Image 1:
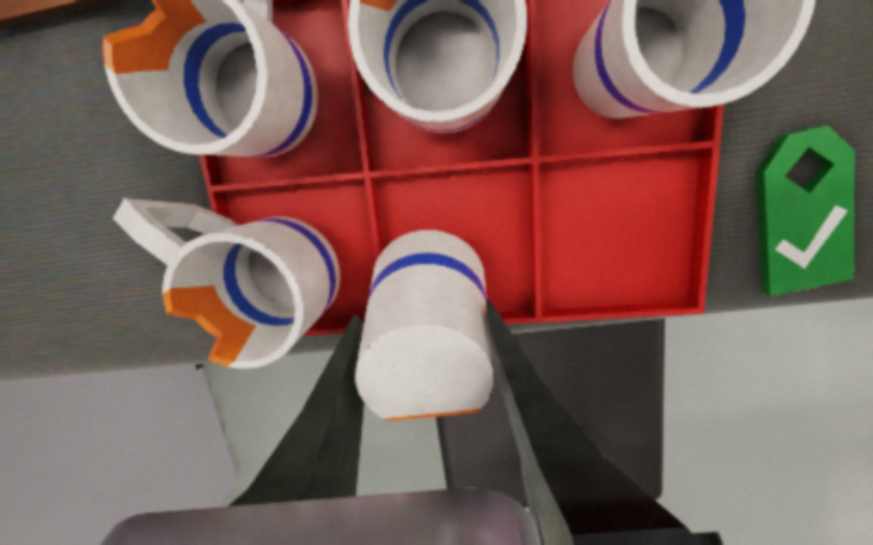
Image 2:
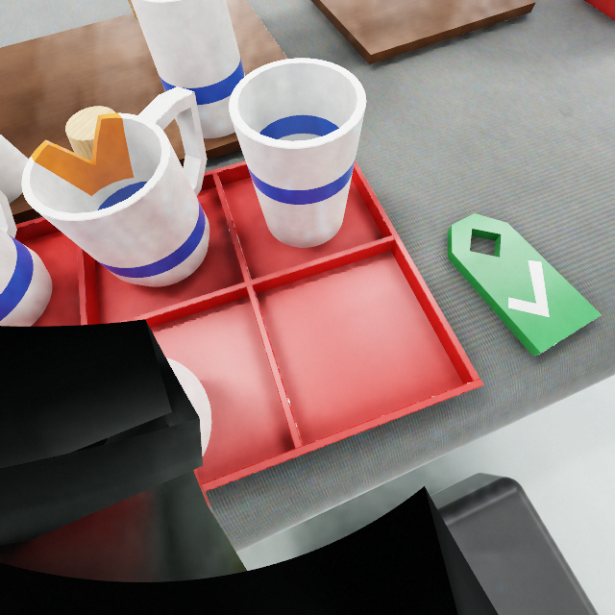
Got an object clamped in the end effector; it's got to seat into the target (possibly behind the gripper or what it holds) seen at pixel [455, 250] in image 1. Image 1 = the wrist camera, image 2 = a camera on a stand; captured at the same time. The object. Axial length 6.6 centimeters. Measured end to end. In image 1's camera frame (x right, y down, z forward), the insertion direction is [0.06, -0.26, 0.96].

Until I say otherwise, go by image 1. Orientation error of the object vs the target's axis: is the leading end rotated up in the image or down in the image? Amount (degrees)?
Up, 12°
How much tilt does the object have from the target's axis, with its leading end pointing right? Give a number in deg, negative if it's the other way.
-3
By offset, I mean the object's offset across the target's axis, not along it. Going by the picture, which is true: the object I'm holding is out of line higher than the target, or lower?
lower
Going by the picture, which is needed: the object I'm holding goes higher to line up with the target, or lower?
higher
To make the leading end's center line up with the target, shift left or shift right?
Right
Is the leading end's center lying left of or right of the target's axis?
Left
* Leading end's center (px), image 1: (428, 281)
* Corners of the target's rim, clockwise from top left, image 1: (369, 177), (532, 162), (536, 317), (388, 326)
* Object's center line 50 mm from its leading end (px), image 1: (425, 350)
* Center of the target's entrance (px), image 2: (183, 388)
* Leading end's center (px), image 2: (139, 425)
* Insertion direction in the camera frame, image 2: [0.03, 0.40, 0.92]
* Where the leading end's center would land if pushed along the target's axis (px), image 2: (155, 427)
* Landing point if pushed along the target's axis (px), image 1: (430, 274)
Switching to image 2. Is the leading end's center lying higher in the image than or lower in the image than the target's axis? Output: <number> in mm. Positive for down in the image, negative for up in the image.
17.0
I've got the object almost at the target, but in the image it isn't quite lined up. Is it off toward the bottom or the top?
bottom
